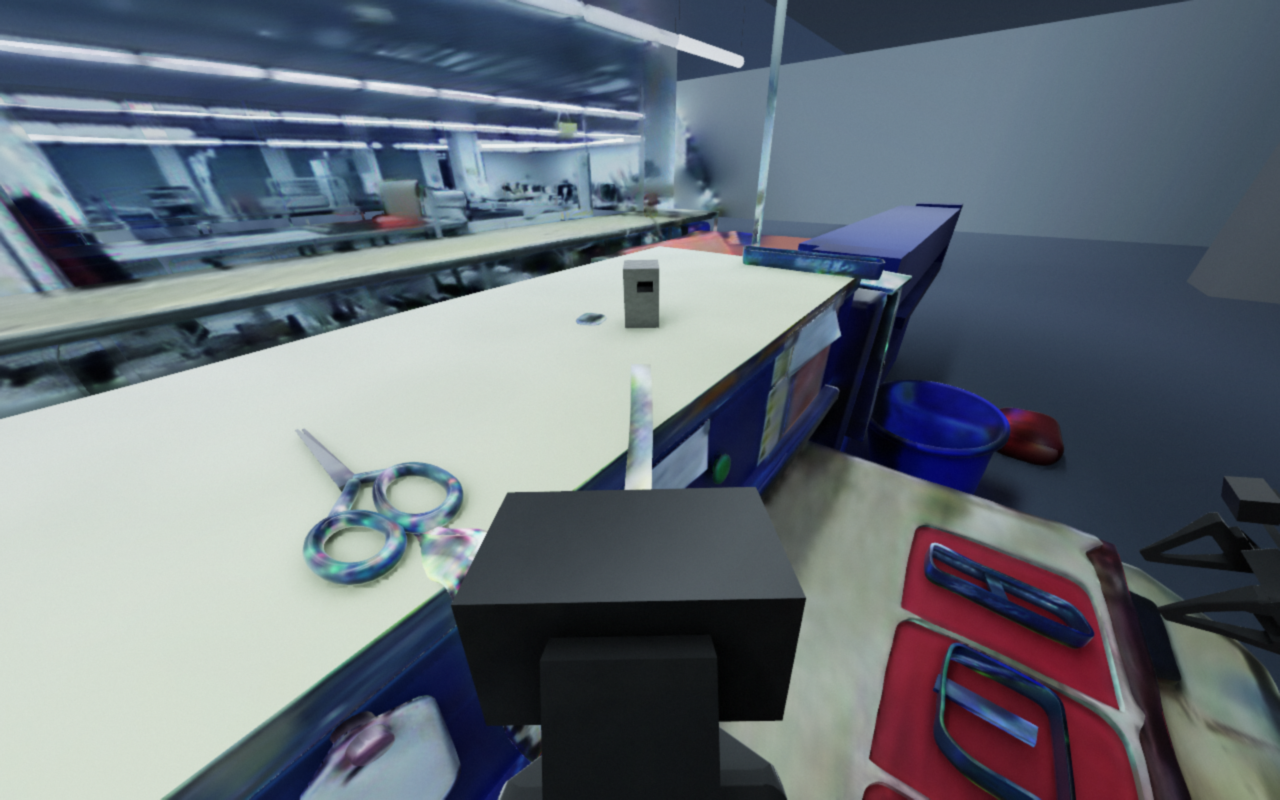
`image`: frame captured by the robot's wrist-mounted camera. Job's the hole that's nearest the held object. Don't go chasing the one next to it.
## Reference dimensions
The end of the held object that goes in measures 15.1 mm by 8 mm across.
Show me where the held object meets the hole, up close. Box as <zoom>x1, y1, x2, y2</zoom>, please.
<zoom>560, 250, 740, 430</zoom>
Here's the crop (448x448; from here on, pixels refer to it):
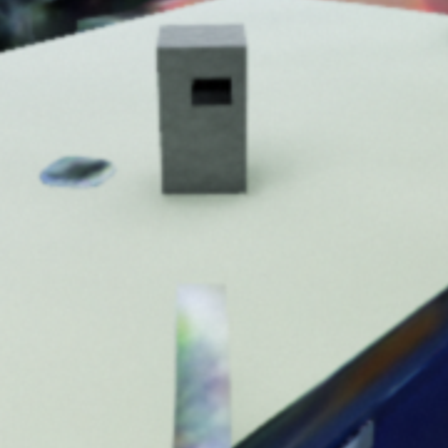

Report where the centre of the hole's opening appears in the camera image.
[212, 92]

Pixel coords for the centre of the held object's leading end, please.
[200, 293]

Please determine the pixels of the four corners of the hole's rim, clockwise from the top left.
[191, 78], [232, 77], [232, 105], [191, 105]

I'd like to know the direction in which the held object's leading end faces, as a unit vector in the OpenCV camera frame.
[-0.01, -0.71, 0.71]

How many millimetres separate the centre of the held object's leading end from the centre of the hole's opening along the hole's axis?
Unclear when looking along the axis: probably 188 to 240 mm. A look from the side would help.

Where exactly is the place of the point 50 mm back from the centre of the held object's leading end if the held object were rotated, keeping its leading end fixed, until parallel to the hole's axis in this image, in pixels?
[200, 375]

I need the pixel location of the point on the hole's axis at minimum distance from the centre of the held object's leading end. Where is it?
[218, 279]

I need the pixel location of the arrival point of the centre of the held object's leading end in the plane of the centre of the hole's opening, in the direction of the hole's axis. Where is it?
[201, 101]

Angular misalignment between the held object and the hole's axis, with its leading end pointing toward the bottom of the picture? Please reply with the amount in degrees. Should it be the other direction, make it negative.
-15

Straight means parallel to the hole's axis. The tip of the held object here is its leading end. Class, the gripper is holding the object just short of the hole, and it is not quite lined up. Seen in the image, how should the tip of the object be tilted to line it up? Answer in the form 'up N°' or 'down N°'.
down 15°

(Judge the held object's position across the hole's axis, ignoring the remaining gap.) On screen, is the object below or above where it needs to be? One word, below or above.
below

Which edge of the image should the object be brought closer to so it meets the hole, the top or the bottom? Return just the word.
top
